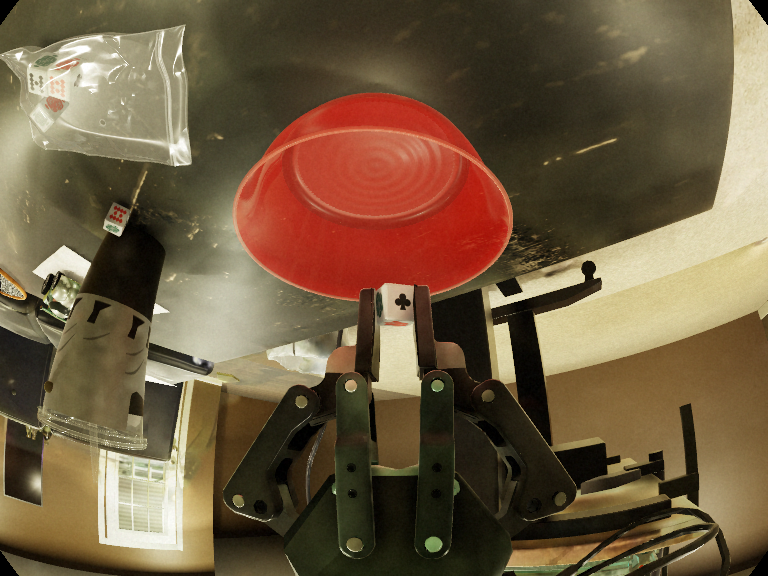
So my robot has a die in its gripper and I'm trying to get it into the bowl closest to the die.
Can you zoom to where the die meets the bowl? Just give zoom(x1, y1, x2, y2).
zoom(200, 10, 670, 480)
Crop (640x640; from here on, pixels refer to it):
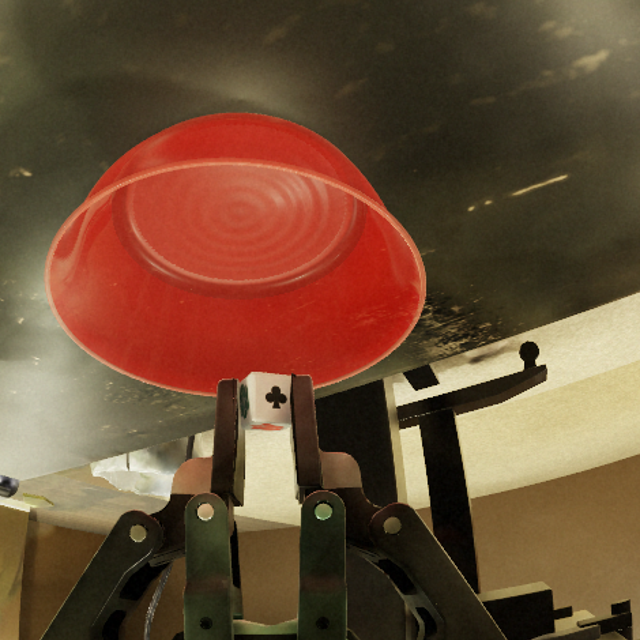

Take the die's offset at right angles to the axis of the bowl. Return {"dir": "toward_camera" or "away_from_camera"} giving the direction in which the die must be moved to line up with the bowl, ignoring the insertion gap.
{"dir": "toward_camera"}

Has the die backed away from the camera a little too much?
Yes

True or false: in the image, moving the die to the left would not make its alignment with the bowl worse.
True

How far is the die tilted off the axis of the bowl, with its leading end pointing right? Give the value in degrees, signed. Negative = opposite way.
-0.4

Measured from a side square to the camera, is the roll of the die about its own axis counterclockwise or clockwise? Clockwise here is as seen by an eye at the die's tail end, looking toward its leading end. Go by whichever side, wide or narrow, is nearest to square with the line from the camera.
clockwise

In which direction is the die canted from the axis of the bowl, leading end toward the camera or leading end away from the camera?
toward

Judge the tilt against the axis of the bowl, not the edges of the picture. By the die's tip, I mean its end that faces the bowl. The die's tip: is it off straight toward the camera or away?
Toward, by 10.3°.

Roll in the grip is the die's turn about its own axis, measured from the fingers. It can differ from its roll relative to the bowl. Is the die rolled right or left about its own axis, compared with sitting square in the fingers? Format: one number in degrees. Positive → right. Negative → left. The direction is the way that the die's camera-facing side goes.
23.8
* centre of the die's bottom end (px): (266, 379)
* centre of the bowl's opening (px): (233, 319)
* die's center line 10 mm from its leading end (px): (266, 409)
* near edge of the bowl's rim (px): (226, 164)
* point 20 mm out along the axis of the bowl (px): (231, 376)
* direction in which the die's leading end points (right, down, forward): [0.00, -0.96, 0.28]
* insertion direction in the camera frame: [0.01, -0.89, 0.45]
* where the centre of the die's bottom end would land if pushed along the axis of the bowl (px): (266, 345)
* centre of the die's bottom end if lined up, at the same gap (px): (232, 355)
